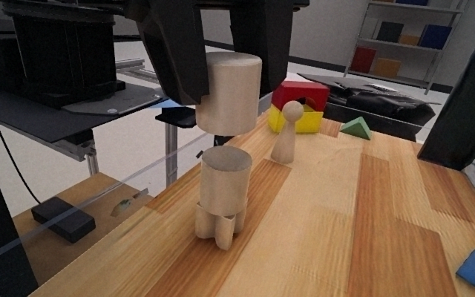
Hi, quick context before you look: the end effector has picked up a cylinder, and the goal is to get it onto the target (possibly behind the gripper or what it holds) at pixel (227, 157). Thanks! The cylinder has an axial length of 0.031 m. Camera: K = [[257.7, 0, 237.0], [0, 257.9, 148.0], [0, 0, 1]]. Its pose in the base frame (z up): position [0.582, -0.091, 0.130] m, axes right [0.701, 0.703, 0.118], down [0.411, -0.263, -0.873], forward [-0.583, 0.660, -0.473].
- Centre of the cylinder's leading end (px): (226, 123)
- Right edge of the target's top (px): (252, 160)
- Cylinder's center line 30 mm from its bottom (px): (228, 58)
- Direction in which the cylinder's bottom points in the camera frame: [-0.04, 0.87, 0.49]

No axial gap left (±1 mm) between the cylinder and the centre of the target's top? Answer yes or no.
No
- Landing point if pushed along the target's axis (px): (221, 166)

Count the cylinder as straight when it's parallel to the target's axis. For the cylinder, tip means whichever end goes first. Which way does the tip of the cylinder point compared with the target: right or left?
Right

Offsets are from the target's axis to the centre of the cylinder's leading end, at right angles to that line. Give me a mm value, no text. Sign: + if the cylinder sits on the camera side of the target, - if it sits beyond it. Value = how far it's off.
10.0

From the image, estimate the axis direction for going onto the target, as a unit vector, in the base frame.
[0.00, 0.00, -1.00]

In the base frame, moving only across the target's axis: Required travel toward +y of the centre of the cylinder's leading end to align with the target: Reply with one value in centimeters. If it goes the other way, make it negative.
0.88

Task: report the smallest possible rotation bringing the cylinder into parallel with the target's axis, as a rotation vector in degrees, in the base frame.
[-4, 2, 0]

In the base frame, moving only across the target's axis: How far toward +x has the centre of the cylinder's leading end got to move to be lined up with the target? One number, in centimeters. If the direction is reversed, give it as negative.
-0.52
